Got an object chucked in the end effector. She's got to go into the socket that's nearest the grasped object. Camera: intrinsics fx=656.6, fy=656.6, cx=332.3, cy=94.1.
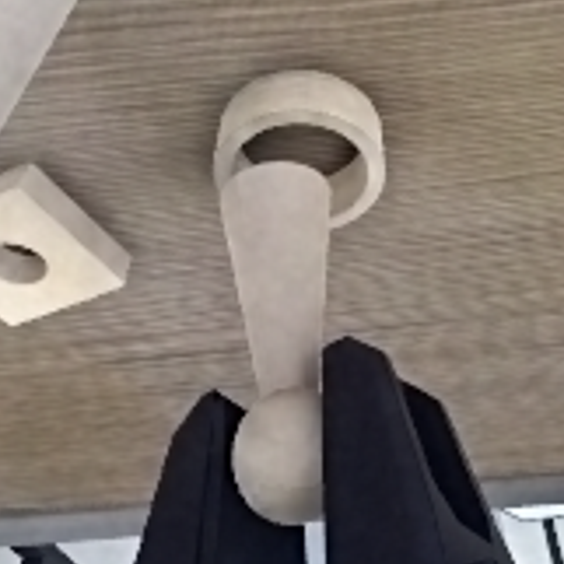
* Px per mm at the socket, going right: 4.2
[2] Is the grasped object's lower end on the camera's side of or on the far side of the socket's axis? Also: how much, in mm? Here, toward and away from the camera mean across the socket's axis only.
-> Camera's side, 5.1 mm
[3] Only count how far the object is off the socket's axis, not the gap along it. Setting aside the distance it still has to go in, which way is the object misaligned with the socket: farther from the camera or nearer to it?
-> Nearer
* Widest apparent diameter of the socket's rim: 137 px
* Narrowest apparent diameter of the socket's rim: 98 px
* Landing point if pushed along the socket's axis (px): (278, 160)
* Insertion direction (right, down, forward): [-0.02, -0.61, 0.79]
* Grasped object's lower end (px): (275, 196)
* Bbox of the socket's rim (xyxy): [230, 125, 367, 223]
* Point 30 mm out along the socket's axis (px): (296, 282)
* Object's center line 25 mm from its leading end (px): (283, 300)
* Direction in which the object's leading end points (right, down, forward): [-0.12, -0.69, 0.71]
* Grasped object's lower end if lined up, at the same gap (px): (298, 213)
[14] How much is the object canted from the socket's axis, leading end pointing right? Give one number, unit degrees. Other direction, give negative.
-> -6
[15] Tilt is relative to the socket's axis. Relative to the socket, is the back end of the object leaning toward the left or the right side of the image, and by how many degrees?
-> Toward the right side, 6 degrees
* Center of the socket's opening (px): (299, 177)
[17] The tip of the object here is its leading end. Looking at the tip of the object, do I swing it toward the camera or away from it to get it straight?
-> Away
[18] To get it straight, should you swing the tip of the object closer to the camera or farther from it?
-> farther
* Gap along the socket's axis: 11.4 mm
